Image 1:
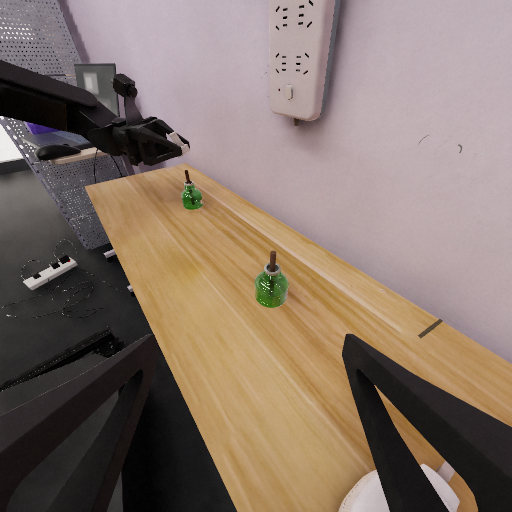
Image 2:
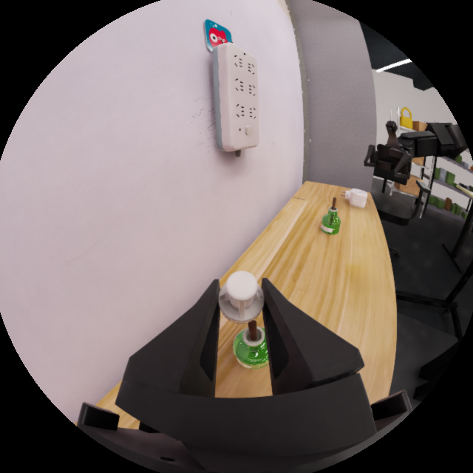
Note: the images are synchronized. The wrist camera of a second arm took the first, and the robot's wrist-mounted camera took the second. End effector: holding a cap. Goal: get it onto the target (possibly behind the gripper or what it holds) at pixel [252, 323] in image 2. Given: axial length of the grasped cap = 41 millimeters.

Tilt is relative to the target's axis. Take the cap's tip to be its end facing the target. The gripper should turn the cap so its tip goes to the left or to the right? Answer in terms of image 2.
So the tip goes to the right.
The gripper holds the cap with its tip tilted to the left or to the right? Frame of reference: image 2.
The tip is tilted to the left.
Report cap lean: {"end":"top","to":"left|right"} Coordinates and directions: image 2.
{"end":"top","to":"right"}
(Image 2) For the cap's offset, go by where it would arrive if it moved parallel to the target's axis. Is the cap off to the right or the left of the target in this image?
The left
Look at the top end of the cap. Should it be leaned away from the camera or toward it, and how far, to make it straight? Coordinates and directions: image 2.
Away from the camera, 23 degrees
